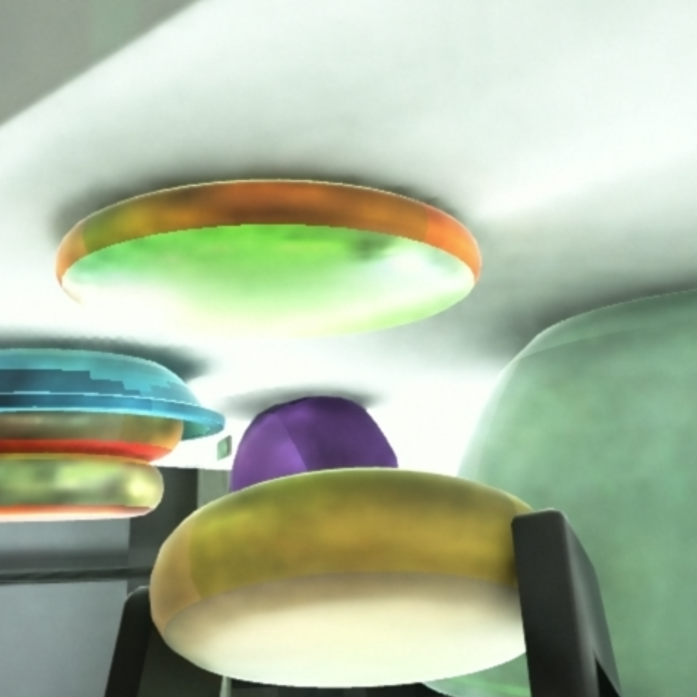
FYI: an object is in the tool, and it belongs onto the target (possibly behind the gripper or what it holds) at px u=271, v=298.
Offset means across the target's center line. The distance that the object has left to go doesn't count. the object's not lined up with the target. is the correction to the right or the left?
to the left
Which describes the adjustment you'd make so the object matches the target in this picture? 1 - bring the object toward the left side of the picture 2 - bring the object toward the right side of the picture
1
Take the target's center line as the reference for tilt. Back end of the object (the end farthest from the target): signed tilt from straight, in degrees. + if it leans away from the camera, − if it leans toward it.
-20°
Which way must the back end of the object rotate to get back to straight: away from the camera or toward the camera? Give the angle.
Away from the camera, 20°
